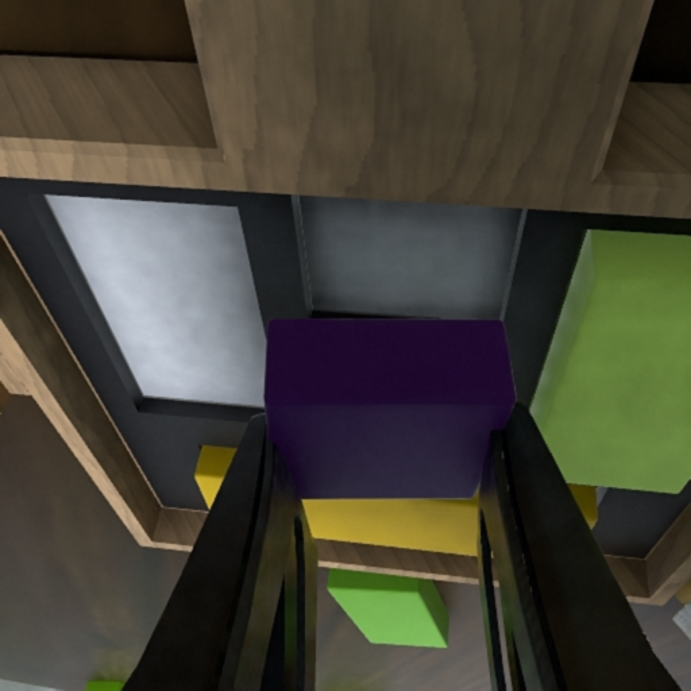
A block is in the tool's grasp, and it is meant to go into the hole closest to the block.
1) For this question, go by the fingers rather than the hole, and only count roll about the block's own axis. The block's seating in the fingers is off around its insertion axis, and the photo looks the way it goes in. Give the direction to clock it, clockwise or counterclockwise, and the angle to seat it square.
counterclockwise, 8°

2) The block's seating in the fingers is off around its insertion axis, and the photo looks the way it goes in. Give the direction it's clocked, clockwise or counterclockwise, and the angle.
clockwise, 8°

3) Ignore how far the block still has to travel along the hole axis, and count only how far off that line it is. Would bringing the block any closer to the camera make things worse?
No

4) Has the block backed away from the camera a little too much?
Yes

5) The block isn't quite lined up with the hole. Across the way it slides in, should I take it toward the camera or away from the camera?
toward

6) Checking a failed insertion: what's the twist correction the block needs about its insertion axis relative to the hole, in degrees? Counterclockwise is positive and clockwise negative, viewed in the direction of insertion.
4°

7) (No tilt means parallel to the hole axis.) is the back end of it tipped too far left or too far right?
right

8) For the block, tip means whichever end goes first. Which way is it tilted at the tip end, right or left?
left

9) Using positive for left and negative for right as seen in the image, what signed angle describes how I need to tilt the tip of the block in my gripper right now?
-8°

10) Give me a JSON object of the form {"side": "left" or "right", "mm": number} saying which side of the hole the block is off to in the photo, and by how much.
{"side": "left", "mm": 1.8}
